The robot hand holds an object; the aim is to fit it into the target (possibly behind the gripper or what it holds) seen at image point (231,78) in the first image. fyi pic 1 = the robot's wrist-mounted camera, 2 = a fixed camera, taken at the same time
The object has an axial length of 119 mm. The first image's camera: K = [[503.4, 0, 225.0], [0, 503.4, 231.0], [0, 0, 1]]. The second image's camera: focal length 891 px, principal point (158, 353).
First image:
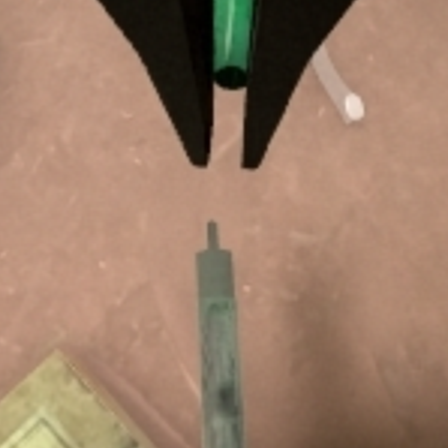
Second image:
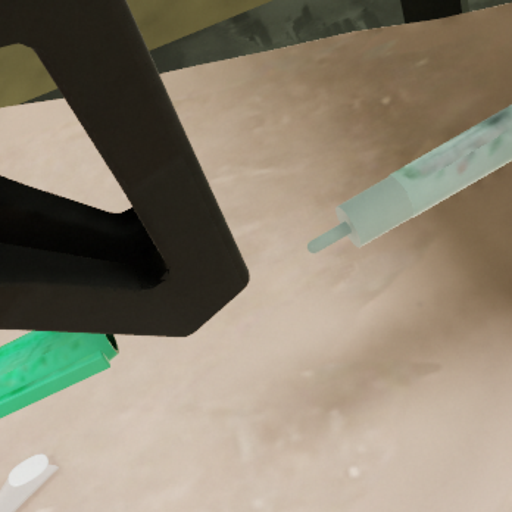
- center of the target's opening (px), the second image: (106, 329)
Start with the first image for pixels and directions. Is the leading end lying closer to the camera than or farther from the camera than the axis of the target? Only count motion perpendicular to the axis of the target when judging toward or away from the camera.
farther
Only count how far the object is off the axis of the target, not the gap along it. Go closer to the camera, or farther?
Closer.
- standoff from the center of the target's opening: 34 mm
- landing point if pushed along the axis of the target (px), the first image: (222, 82)
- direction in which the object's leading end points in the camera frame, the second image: [-0.87, 0.50, 0.02]
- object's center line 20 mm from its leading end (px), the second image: (420, 185)
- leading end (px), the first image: (212, 220)
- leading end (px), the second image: (307, 250)
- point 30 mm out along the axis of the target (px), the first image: (223, 200)
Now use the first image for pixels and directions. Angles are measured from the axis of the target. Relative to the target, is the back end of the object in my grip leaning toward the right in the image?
Yes
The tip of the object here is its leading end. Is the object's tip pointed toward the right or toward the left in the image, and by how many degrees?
Toward the left, 6.8°
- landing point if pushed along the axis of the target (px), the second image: (113, 344)
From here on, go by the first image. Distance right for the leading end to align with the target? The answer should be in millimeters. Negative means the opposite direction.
2
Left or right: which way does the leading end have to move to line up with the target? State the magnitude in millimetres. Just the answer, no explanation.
2 mm right
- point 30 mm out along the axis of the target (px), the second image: (278, 246)
